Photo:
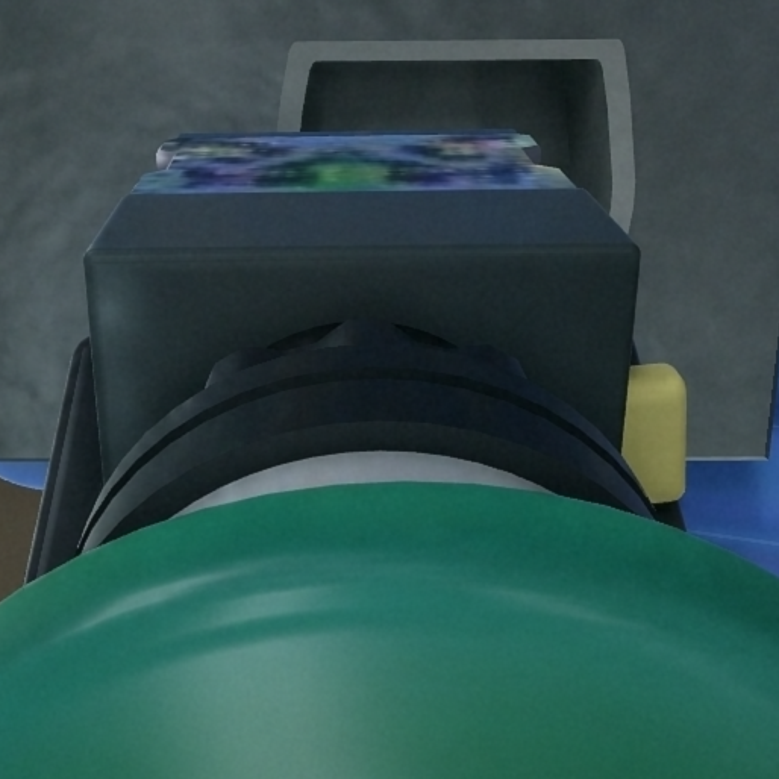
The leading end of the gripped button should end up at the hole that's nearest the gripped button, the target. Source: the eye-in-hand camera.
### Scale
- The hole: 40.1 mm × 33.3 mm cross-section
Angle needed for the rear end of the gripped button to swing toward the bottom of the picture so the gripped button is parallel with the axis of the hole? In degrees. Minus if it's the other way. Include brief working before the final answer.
Leading end at (346, 279)
50 mm back along its center line: (367, 587)
If it were straight, that would be at (370, 505)
The difference has a component of 83.7 px toward the bottom of the picture
At about 17.82 px/mm, that's 83.7 / 17.82 = 4.7 mm
Its rear end leans asin(4.7 / 50) = 5° that way, so its leading end points toward the top of the picture
Final answer: -5
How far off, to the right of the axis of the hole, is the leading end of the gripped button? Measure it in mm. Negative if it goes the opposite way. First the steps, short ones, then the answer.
Leading end at (346, 279), hole at (452, 195)
Gap along the axis ≈ 37.9 mm
Pushed straight in, it lands at (339, 210)
Its miss has a component of 112.4 px to the left
Scale that way ≈ 7.91 px/mm
Offset = 112.4 / 7.91 = 14.2 mm
Final answer: -14.2
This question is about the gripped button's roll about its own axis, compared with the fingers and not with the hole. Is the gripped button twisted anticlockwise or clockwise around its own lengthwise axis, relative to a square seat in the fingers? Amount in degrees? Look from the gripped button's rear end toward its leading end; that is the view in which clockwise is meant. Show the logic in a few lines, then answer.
Across its leading end, its midline runs from (162, 281) to (532, 277)
Square in the fingers, that would run from (162, 284) to (532, 273)
So it's rolled about 1° clockwise
Final answer: 1° clockwise
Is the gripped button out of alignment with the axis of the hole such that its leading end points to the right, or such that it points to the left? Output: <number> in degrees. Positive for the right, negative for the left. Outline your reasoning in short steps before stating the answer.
Leading end at (346, 279)
50 mm back along its center line: (367, 587)
If it were straight, that would be at (370, 505)
The difference has a component of 1.1 px to the left
At about 19.62 px/mm, that's 1.1 / 19.62 = 0.1 mm
Its rear end leans asin(0.1 / 50) = 0° that way
Final answer: 0
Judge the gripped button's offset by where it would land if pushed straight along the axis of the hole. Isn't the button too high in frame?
No
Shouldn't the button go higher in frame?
Yes
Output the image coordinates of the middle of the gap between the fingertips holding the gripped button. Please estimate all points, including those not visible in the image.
(350, 403)
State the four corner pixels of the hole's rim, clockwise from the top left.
(291, 61), (621, 58), (603, 322), (294, 323)
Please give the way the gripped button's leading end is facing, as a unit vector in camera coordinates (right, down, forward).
[0.01, -0.36, 0.93]
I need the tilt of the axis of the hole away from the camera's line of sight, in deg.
11
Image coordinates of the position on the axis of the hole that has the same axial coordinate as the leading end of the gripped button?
(499, 259)
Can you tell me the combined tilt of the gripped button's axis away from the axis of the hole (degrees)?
5
